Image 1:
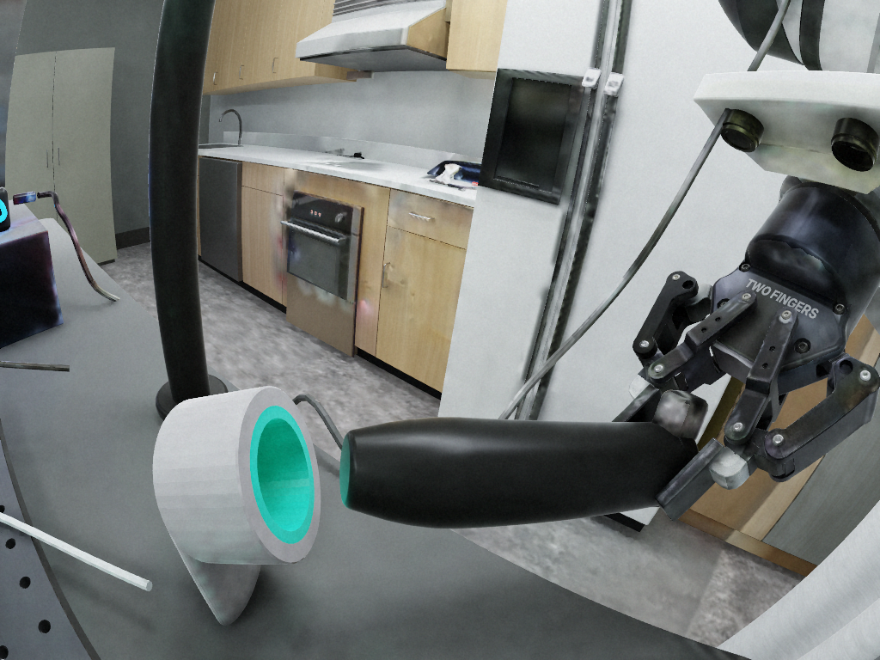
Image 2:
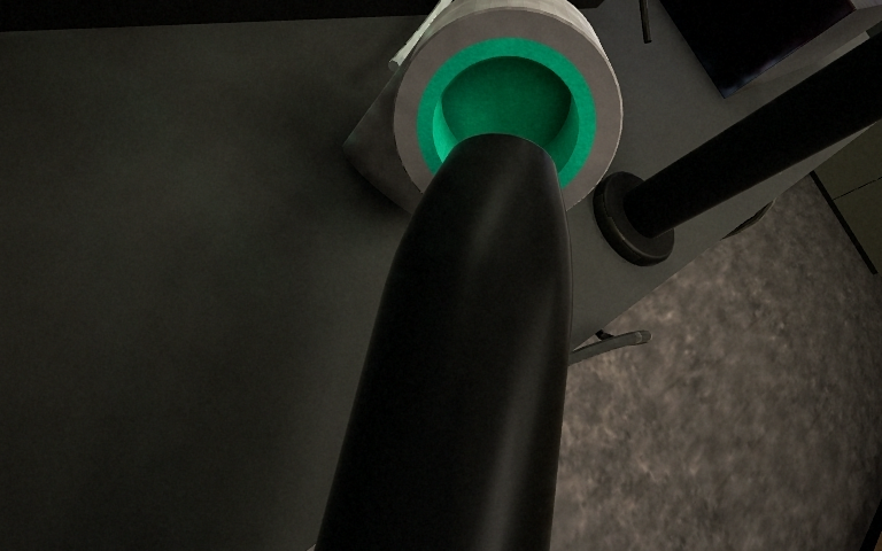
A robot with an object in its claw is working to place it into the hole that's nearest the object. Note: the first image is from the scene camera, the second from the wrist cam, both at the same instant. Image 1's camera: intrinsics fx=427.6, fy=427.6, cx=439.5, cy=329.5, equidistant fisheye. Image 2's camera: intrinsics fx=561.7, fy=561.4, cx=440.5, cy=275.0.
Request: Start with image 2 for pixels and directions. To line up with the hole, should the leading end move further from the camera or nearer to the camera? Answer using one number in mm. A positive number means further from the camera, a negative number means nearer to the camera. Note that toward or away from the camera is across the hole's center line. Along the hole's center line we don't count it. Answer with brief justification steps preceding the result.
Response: Image 2: leading end at [502, 164], hole at [504, 131]
Image 1: leading end at [344, 468], hole at [286, 474]
Let g be the gap along the axis, d the offset away from image 2's camera, and s the offset to the right in image 2
s ≈ -0.3 mm
In image 2 it looks 7.5 mm out along the axis: 0.37 g + 0.93 d = 7.5
In image 1 it looks 18.5 mm out along the axis: 0.9 g + 0.44 d + 0.06 s = 18.5
Solving: g = 20.6 mm, d = -0.2 mm
Answer: 0.2
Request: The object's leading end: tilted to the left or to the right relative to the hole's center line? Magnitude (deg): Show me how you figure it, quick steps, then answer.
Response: Leading end at [502, 164]
50 mm back along its center line: [464, 372]
If it were straight, that would be at [497, 298]
The difference has a component of 34.2 px to the left
At about 5.65 px/mm, that's 34.2 / 5.65 = 6.1 mm
Its rear end leans asin(6.1 / 50) = 7° that way, so its leading end points to the right
Answer: right, 7°
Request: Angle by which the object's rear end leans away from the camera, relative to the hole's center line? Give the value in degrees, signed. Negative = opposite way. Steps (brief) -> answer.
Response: If it were straight, the object would be seen about 25° from end-on
It's seen about 54° from end-on
Its rear end leans 54 - 25 = 29° further from the camera, so its leading end points nearer to the camera
Answer: 29
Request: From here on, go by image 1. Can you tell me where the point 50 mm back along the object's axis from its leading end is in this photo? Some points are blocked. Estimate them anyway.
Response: [487, 472]
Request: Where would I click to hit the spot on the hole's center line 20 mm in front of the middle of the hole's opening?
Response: [342, 468]
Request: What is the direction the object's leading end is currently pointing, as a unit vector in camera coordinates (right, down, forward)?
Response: [-0.93, -0.13, -0.33]
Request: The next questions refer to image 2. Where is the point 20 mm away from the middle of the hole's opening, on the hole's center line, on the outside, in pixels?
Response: [503, 164]
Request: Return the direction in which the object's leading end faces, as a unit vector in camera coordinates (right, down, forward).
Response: [0.19, -0.89, 0.41]
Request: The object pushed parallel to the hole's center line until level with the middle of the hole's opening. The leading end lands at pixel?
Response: [503, 130]
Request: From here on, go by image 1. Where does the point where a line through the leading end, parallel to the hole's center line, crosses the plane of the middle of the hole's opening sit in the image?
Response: [285, 475]
